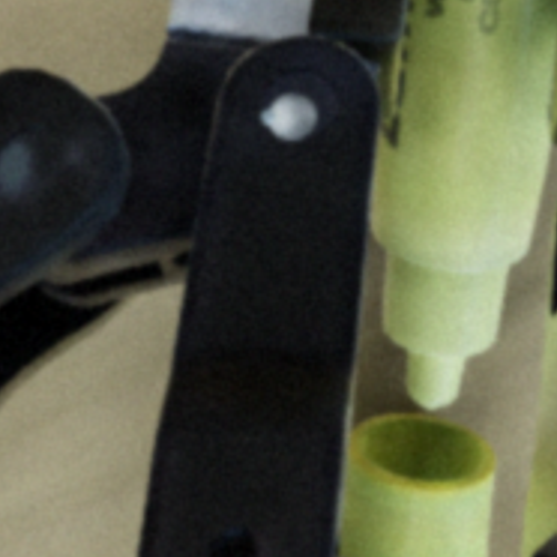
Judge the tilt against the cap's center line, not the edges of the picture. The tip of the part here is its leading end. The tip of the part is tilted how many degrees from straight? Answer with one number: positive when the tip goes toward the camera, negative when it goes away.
-4°
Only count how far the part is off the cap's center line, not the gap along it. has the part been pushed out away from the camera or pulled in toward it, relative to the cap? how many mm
pulled in toward the camera, 2.1 mm
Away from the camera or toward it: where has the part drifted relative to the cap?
Toward it
